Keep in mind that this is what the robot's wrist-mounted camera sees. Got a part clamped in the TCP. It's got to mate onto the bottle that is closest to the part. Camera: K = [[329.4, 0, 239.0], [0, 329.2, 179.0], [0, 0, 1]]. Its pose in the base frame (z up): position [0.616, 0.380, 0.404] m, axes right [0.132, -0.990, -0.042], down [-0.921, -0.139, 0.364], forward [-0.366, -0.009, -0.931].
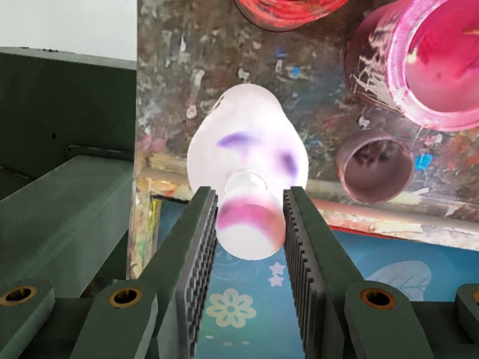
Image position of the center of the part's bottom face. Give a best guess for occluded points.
[250, 215]
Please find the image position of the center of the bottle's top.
[246, 200]
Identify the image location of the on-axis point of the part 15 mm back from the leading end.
[250, 231]
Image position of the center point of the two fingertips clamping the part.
[250, 215]
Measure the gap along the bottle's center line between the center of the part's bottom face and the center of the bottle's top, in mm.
34.1 mm
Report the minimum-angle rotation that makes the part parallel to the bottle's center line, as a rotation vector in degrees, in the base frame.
[0, -2, 0]
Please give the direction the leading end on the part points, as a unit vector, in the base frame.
[-0.04, 0.01, -1.00]
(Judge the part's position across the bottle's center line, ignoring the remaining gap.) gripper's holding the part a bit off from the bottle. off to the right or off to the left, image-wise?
to the right
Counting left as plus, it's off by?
-2.2 mm
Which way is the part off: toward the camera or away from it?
Toward the camera, 9.0 mm.
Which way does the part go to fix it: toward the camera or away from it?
Away from the camera, 9.0 mm.
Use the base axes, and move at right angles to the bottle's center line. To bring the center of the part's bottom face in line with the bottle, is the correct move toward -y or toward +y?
+y
